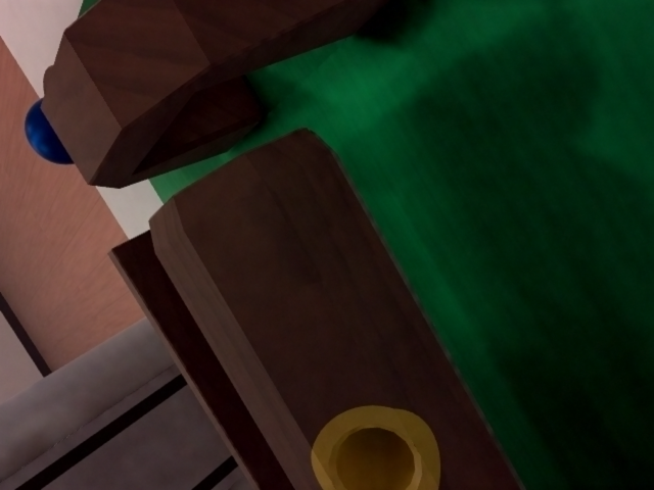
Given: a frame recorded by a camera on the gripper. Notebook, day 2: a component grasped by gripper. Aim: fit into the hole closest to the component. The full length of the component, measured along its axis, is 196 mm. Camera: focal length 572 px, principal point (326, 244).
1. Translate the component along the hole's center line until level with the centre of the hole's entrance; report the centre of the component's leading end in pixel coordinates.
(196, 109)

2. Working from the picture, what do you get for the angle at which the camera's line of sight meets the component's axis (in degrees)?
83

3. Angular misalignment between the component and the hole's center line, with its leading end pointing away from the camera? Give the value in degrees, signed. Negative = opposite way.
1

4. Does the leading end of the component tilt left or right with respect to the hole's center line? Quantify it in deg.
1 degree right

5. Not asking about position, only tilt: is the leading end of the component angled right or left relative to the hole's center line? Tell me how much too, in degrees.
1 degree right

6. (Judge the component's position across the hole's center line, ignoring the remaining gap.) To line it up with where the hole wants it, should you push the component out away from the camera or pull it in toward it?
Push out

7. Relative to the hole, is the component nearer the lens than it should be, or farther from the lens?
Nearer

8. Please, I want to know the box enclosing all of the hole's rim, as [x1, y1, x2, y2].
[137, 37, 345, 168]

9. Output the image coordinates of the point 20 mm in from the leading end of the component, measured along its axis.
(314, 312)

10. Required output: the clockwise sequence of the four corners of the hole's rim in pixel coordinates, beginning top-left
(197, 90), (345, 37), (263, 114), (137, 168)

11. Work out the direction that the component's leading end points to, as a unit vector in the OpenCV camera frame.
[-0.49, -0.87, -0.06]

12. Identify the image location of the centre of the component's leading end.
(234, 173)

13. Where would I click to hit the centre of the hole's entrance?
(237, 105)

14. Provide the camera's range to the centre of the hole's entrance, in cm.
8.3 cm

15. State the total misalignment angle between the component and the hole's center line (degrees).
1
